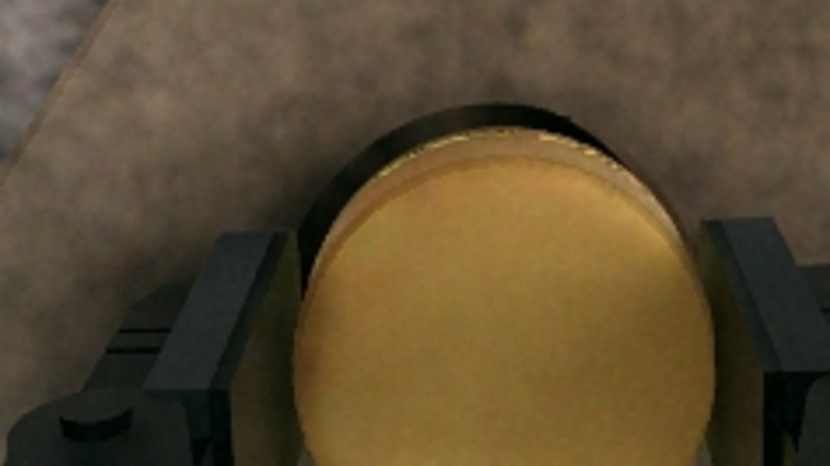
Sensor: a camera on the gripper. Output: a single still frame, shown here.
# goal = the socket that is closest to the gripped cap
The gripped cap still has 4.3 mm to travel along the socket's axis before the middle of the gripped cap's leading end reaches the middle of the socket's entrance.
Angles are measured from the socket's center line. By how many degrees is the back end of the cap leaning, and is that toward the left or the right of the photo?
10°, toward the left.
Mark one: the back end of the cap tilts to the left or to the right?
left
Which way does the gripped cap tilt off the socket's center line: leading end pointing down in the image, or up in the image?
Up
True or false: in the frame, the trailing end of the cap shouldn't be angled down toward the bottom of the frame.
True
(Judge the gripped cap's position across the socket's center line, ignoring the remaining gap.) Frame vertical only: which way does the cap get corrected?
Toward the bottom
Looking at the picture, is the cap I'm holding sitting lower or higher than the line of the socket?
higher
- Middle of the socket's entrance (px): (494, 321)
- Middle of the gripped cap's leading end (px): (502, 321)
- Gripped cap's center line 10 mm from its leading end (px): (504, 348)
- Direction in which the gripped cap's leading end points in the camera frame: [-0.04, -0.03, 1.00]
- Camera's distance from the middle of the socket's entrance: 17.1 cm
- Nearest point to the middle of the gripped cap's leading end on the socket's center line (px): (502, 329)
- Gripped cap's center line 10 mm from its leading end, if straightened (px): (522, 341)
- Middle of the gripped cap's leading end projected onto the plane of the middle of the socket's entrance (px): (494, 313)
